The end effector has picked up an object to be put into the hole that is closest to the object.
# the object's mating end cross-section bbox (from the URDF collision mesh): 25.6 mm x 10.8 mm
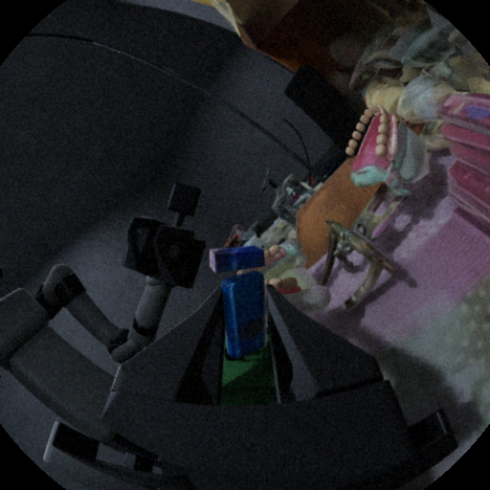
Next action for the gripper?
Twist the object 24° clockwise, as seen from its back end. Then slide it straight in.
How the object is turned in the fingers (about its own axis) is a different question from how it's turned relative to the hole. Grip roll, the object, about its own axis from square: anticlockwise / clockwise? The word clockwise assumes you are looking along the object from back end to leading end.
anticlockwise
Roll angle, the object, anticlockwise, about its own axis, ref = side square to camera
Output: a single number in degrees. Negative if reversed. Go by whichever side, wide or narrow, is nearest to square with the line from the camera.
34
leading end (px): (246, 350)
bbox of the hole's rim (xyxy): [224, 344, 268, 360]
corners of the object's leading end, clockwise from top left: (226, 352), (258, 340), (267, 347), (233, 361)
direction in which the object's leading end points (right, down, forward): [-0.03, 0.97, 0.25]
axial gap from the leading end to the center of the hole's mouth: 2.2 mm
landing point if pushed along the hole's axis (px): (246, 352)
